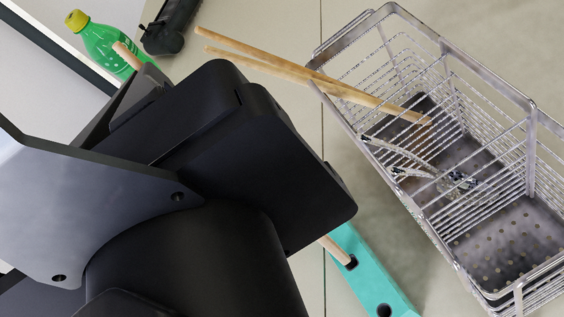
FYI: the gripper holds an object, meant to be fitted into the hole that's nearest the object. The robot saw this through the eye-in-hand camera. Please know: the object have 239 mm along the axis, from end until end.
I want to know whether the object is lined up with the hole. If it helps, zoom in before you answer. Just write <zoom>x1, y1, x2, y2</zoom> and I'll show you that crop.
<zoom>300, 210, 400, 310</zoom>
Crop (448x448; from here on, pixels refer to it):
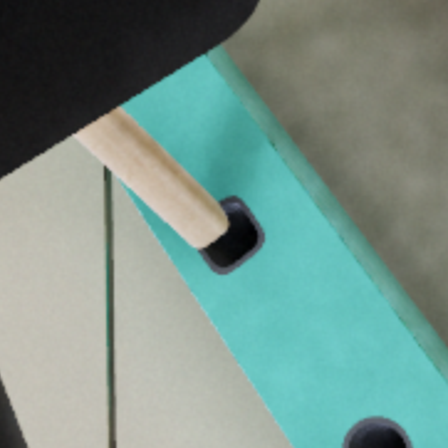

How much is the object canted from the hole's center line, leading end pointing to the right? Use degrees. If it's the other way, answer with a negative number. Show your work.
Leading end at (205, 223)
30 mm back along its center line: (132, 155)
If it were straight, that would be at (142, 179)
The difference has a component of 10.1 px to the left
At about 5.49 px/mm, that's 10.1 / 5.49 = 1.8 mm
Its back end leans asin(1.8 / 30) = 3° that way, so its leading end points to the right
So: 3

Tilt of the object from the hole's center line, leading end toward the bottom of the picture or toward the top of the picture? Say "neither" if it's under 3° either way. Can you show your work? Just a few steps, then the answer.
Leading end at (205, 223)
30 mm back along its center line: (132, 155)
If it were straight, that would be at (142, 179)
The difference has a component of 26.9 px toward the top of the picture
At about 5.7 px/mm, that's 26.9 / 5.7 = 4.7 mm
Its back end leans asin(4.7 / 30) = 9° that way, so its leading end points toward the bottom of the picture
So: down

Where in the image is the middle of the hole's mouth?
(227, 235)

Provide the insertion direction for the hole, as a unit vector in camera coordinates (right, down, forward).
[0.48, 0.44, 0.76]

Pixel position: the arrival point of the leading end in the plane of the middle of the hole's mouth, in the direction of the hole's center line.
(212, 228)

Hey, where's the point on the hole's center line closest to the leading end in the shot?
(220, 230)
